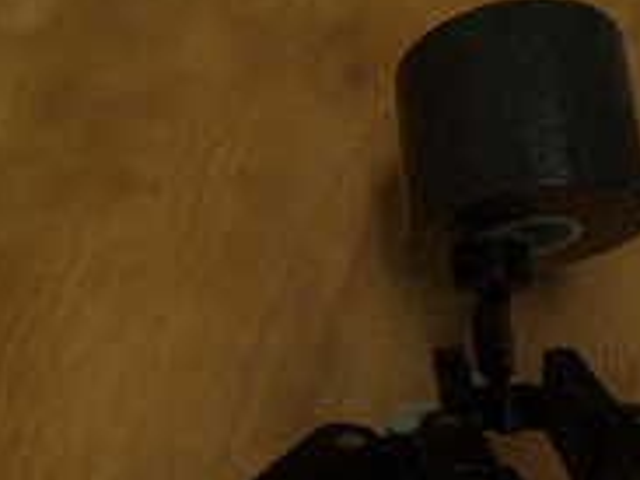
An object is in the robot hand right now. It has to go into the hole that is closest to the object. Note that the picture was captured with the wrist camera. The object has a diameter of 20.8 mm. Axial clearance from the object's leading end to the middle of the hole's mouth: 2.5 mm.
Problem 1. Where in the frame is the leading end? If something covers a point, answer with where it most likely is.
(489,249)
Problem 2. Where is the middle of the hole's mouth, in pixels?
(527,238)
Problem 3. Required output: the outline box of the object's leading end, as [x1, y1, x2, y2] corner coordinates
[450, 236, 528, 261]
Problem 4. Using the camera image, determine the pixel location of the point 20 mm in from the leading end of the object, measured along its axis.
(495,321)
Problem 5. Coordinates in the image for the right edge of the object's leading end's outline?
(528,245)
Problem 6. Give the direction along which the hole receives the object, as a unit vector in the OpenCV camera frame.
[-0.06, -0.96, 0.27]
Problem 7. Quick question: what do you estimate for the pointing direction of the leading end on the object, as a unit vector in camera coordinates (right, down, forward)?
[-0.03, -0.96, 0.28]
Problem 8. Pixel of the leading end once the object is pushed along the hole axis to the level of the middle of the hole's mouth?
(488,240)
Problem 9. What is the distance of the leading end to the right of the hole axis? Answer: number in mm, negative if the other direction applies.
-10.4
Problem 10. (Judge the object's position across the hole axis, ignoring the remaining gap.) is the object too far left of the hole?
yes
